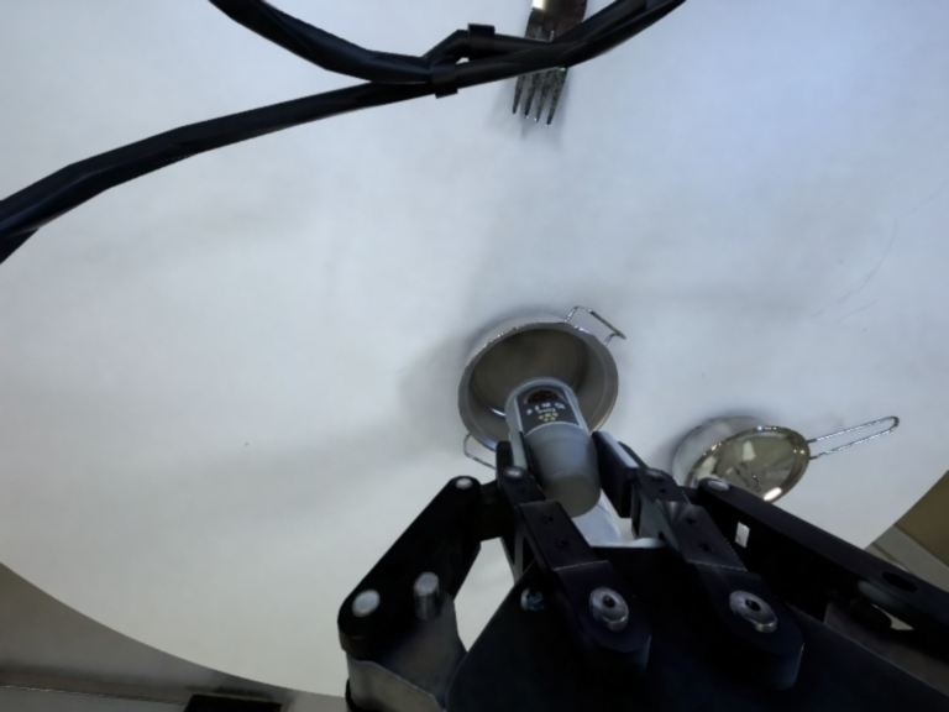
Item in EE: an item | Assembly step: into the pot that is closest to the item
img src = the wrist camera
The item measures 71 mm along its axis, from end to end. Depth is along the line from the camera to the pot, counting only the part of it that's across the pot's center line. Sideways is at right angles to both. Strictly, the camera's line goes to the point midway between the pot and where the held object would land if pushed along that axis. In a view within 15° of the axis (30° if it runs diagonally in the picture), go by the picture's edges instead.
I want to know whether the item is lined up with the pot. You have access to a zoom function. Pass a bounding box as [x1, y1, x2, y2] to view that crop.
[330, 260, 640, 570]
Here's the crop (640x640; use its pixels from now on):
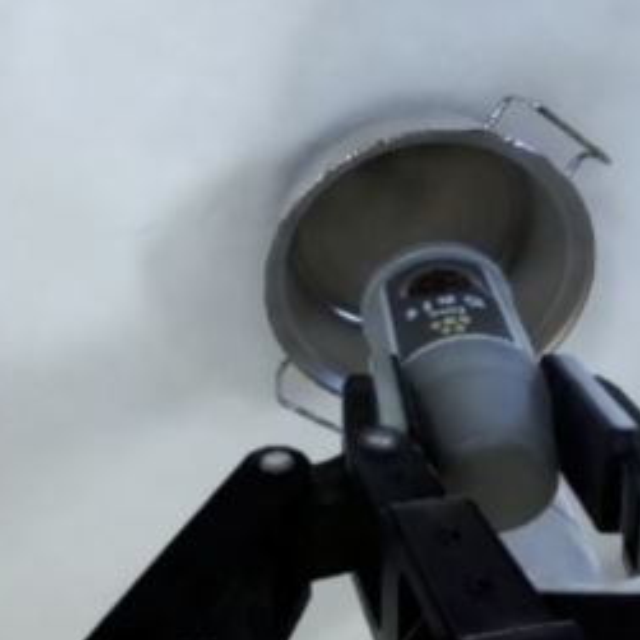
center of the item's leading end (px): (434, 306)
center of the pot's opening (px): (430, 285)
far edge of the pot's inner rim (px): (476, 398)
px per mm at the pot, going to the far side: 2.7
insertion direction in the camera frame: [-0.05, -0.43, 0.90]
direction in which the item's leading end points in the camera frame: [0.02, -0.38, 0.93]
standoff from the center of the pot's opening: 4 mm
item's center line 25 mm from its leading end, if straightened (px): (456, 359)
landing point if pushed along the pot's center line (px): (431, 299)
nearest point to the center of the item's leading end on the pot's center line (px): (433, 292)
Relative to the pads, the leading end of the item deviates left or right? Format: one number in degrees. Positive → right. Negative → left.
0
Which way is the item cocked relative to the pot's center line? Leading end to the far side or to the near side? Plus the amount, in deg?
5 deg to the far side
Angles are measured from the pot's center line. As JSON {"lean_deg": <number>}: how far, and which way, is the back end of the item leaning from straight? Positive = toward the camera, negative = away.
{"lean_deg": 5}
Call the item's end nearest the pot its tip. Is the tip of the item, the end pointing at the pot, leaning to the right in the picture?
Yes
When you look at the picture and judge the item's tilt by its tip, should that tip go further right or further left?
The tip should go further left.
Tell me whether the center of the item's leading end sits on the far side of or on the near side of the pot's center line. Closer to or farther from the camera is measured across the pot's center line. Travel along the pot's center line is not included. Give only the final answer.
far side
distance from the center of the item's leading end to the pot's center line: 5 mm
